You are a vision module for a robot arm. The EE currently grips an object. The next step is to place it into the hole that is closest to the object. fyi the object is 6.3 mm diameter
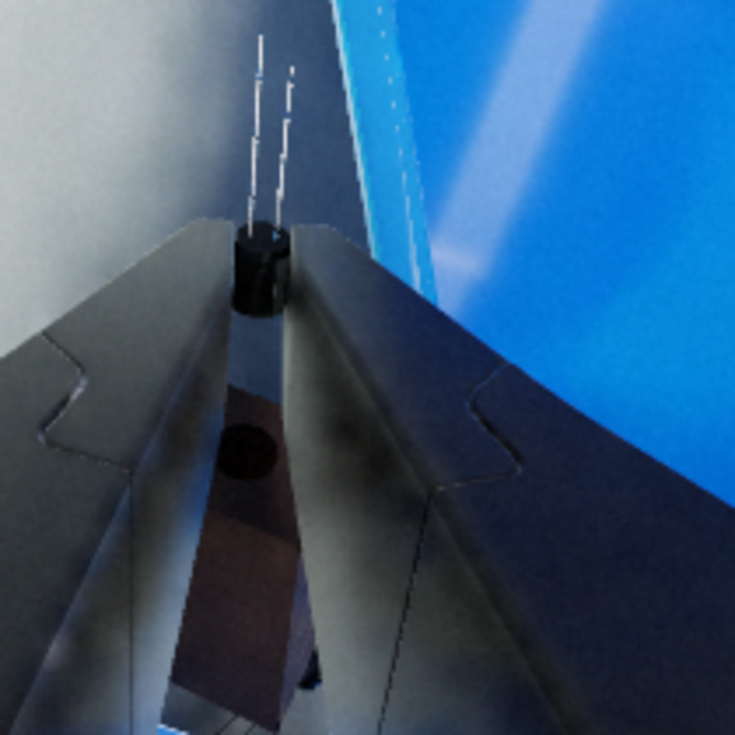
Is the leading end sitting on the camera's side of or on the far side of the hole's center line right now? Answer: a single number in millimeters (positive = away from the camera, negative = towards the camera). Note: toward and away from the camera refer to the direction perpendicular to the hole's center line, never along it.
1.5

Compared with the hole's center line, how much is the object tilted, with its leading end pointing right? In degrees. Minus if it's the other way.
0

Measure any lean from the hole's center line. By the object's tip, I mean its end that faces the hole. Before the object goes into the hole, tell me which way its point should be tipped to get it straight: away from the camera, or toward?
Away

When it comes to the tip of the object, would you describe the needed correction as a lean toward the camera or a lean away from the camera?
Away
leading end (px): [257, 302]
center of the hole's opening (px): [244, 451]
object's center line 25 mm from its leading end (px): [275, 75]
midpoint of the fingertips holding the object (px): [269, 253]
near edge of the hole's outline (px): [242, 480]
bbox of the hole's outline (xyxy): [209, 424, 278, 480]
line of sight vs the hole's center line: 38°
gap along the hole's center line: 21.8 mm
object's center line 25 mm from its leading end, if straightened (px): [272, 93]
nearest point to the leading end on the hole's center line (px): [253, 313]
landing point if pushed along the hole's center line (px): [248, 441]
